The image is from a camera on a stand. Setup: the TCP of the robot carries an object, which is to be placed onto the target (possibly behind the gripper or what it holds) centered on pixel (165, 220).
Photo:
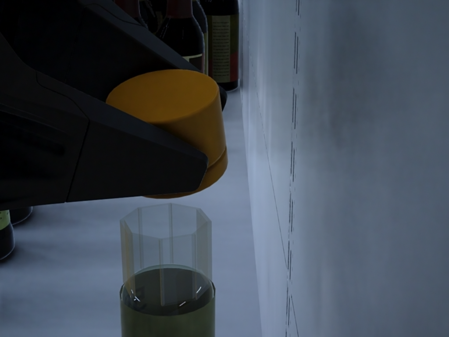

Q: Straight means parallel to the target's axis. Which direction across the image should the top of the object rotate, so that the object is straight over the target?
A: Right
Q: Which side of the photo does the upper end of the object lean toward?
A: The left.
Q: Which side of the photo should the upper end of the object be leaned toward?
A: The right.
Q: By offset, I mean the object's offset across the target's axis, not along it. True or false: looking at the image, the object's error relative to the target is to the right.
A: True
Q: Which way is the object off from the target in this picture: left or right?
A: right
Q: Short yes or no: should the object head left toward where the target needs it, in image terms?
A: Yes
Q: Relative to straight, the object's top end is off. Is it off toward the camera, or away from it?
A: toward
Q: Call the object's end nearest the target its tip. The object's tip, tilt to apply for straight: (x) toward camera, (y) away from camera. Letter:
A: x
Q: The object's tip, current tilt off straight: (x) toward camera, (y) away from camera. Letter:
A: y
